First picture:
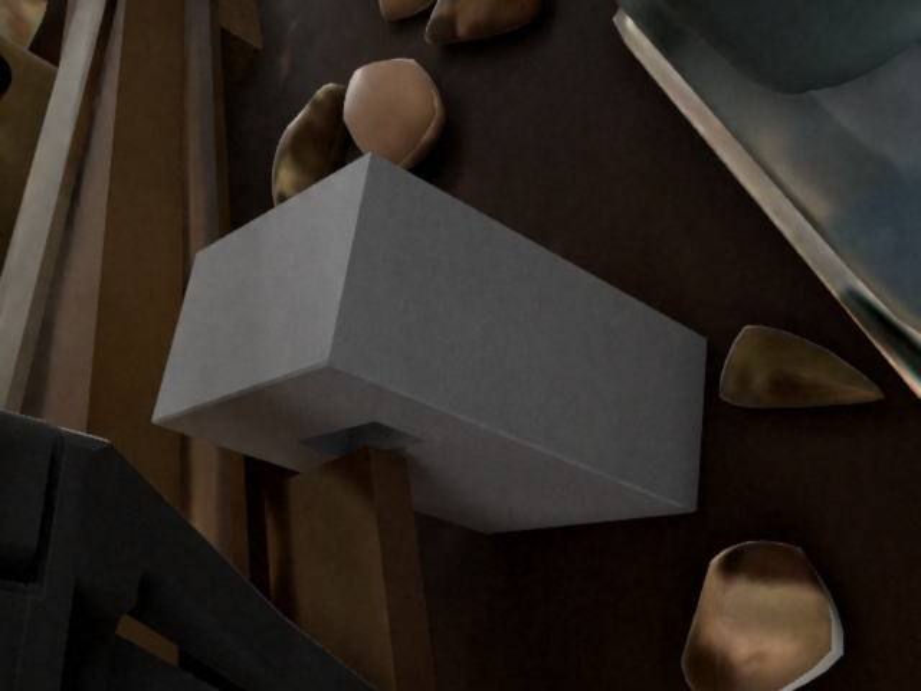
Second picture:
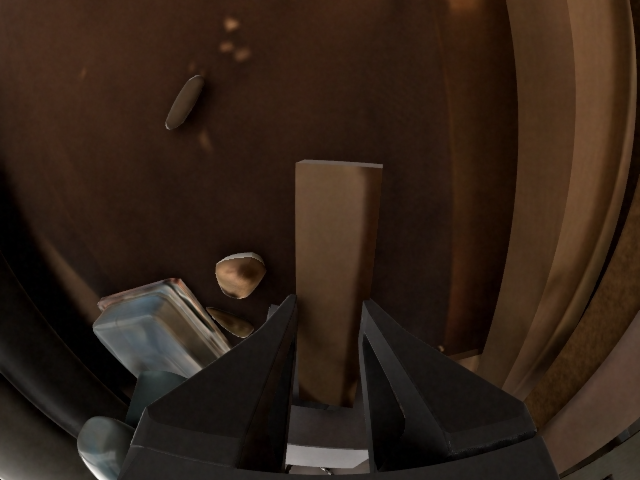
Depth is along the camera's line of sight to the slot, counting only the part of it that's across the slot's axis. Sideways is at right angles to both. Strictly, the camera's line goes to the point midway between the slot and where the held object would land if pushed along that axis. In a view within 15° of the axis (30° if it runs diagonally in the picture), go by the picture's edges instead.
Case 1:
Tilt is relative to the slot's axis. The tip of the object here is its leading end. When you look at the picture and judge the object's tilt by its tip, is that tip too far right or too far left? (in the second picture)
The tip is too far right.
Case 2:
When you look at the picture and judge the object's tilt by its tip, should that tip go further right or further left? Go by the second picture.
The tip should go further left.
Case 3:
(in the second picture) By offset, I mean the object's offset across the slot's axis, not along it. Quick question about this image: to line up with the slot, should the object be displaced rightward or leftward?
It should be displaced leftward.
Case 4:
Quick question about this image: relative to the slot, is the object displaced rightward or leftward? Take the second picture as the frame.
It's displaced rightward.
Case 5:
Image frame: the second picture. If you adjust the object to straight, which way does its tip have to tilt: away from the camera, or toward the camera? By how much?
Away from the camera, 2 degrees
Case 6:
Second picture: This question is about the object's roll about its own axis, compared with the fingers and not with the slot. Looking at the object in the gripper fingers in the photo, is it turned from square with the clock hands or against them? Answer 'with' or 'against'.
with
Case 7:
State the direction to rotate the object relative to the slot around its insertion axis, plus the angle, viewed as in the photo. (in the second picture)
counterclockwise, 14°
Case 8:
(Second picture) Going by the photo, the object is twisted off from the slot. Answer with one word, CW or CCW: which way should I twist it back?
CCW
